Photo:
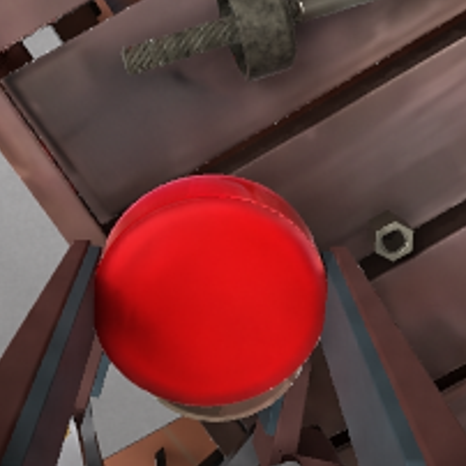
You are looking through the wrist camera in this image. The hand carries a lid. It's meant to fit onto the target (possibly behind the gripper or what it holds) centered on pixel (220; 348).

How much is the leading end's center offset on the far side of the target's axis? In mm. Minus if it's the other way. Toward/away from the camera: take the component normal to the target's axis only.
-32
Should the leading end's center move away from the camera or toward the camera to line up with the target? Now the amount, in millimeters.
32 mm away
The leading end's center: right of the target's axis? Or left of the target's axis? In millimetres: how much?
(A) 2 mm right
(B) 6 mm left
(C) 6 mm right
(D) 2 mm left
D
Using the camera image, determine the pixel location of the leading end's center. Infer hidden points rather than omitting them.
(210, 275)
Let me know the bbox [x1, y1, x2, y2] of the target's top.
[133, 269, 306, 422]
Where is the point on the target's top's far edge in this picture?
(224, 422)
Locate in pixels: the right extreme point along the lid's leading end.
(318, 268)
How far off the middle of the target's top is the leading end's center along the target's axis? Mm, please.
12 mm
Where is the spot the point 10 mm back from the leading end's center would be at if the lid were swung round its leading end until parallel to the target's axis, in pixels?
(211, 299)
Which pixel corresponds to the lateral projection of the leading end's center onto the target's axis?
(222, 380)
